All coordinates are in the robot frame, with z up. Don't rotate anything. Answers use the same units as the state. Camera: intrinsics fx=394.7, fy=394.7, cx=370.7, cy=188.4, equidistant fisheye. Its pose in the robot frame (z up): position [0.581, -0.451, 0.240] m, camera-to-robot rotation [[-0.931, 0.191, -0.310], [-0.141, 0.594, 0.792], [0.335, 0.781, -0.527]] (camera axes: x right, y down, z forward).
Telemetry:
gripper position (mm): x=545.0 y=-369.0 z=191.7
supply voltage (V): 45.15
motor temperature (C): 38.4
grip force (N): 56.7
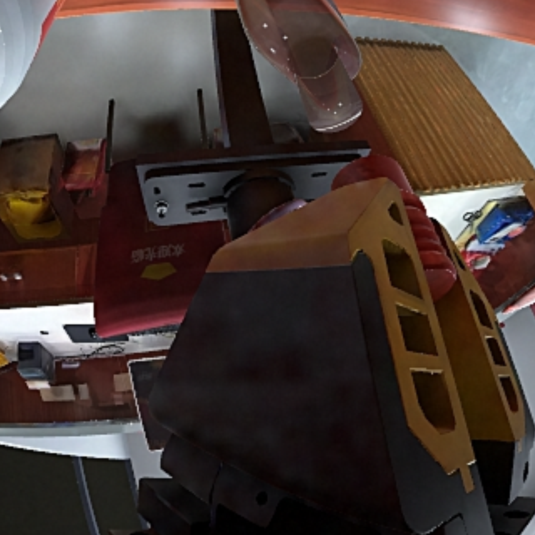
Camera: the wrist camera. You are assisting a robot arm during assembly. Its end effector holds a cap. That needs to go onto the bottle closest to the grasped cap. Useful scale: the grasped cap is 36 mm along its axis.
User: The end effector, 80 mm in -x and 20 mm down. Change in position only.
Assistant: x=-80.0 y=0.0 z=-20.0
